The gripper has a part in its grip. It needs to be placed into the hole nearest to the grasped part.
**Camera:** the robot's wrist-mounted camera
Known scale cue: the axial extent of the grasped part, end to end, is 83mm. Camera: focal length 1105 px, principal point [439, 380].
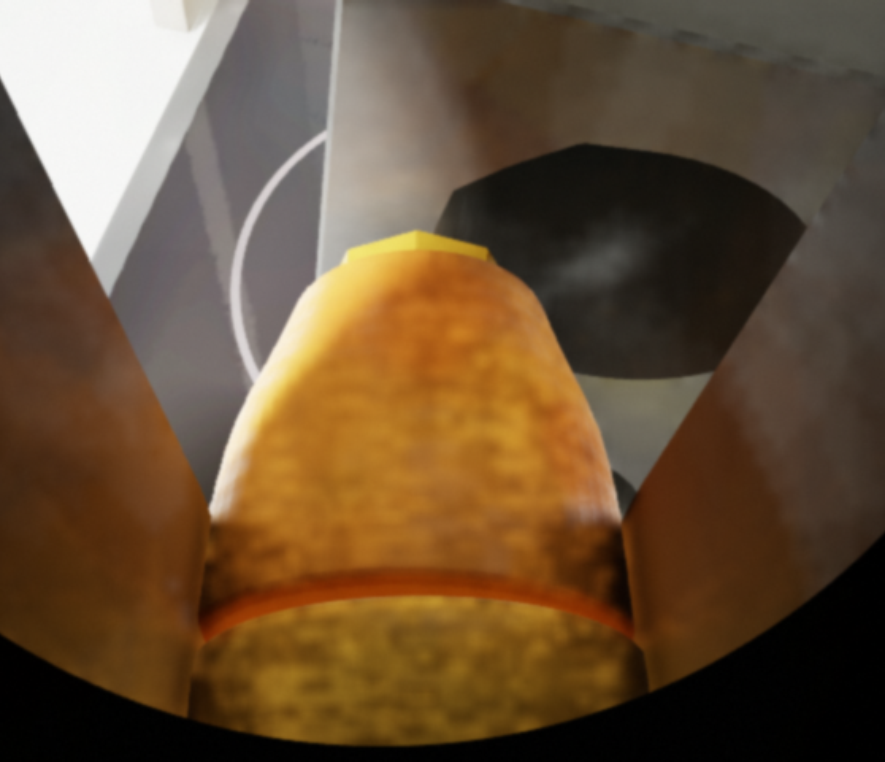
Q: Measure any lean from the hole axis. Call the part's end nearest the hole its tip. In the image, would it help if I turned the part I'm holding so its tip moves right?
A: Yes
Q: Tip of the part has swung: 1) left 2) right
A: 1
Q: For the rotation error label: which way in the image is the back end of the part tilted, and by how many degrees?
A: Right, 9°
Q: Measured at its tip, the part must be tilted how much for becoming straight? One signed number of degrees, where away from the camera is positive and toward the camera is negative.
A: -3°
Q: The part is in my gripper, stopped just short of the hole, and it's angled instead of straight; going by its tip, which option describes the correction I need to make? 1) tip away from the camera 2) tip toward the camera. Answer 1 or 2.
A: 2
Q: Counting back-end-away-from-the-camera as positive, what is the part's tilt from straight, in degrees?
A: -3 degrees
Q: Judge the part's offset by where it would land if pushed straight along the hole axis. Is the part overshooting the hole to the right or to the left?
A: left
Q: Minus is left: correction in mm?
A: 19.5 mm
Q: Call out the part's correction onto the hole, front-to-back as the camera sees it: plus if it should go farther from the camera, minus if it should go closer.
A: -2.9 mm
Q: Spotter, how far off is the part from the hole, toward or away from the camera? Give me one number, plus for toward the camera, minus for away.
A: -2.9 mm
